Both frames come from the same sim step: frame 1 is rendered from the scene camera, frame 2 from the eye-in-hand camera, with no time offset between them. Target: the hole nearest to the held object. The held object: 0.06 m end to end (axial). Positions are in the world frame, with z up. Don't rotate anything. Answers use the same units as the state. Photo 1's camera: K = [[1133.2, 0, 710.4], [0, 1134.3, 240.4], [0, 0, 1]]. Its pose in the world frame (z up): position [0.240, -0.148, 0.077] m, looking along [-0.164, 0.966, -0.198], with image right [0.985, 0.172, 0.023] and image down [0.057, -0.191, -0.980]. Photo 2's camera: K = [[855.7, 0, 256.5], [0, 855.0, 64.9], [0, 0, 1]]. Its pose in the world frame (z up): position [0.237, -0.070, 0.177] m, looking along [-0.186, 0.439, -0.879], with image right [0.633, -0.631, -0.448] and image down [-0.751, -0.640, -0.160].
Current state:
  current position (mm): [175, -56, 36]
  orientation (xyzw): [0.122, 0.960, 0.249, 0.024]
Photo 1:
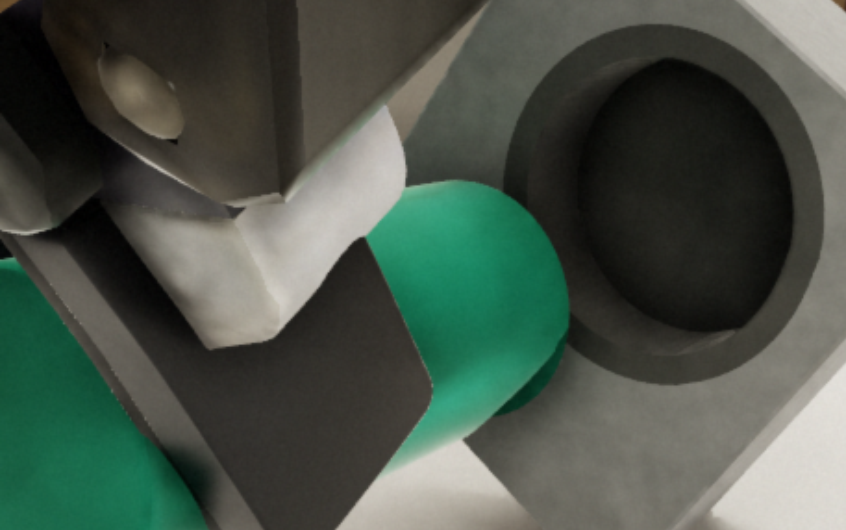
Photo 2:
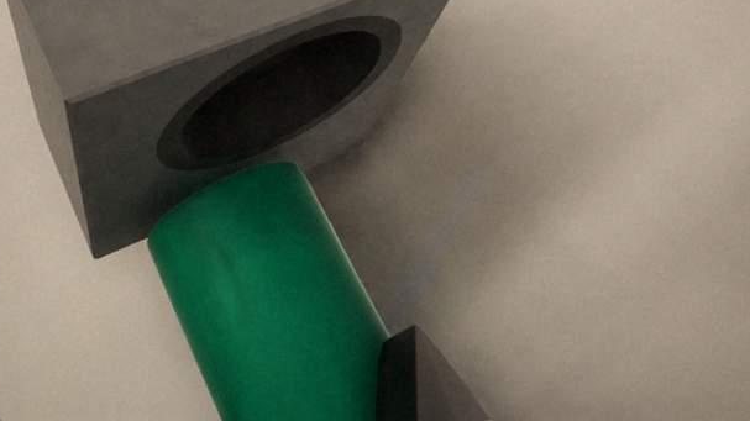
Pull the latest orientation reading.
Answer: [0.122, 0.960, 0.249, 0.024]

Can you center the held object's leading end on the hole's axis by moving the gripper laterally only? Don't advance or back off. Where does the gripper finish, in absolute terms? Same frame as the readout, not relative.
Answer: [198, -62, 49]

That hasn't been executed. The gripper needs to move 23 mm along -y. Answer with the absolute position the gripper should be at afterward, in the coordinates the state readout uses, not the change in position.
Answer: [175, -79, 36]
